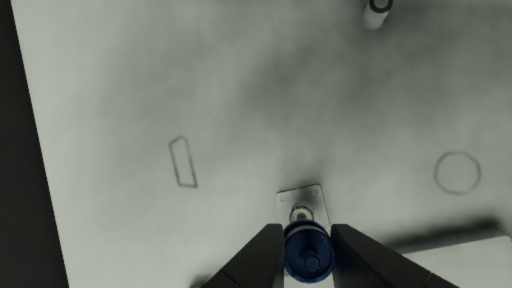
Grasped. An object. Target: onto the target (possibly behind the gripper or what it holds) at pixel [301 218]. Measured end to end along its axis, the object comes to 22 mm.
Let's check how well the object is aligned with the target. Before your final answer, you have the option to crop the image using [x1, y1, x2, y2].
[240, 168, 360, 288]
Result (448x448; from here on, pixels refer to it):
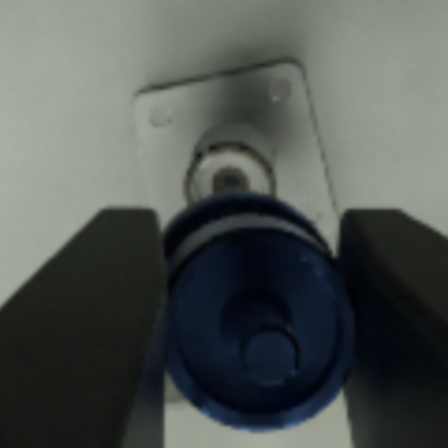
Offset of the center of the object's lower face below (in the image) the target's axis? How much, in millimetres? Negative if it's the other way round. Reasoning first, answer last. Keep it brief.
Leading end at (240, 286), target at (229, 189)
Gap along the axis ≈ 21.7 mm
Pushed straight on, it lands at (244, 227)
Its miss has a component of 38.2 px down in the image
Scale that way ≈ 11.06 px/mm
Offset = 38.2 / 11.06 = 3.5 mm
So: 3.5
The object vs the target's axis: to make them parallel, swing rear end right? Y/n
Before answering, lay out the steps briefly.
Leading end at (240, 286)
20 mm back along its center line: (267, 347)
If it were straight, that would be at (234, 363)
The difference has a component of 33.0 px right
At about 16.17 px/mm, that's 33.0 / 16.17 = 2.0 mm
Its rear end leans asin(2.0 / 20) = 6° that way, so its leading end points left
So: no
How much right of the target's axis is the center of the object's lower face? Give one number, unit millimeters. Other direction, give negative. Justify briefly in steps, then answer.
Leading end at (240, 286), target at (229, 189)
Gap along the axis ≈ 21.7 mm
Pushed straight on, it lands at (244, 227)
Its miss has a component of 14.6 px right
Scale that way ≈ 11.12 px/mm
Offset = 14.6 / 11.12 = 1.3 mm
So: 1.3
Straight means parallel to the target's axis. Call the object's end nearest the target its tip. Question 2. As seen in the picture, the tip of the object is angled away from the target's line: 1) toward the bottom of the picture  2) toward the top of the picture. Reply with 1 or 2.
1
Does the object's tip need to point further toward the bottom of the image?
No
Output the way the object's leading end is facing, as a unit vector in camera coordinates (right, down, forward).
[0.04, 0.06, 1.00]
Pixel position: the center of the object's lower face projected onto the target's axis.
(222, 239)
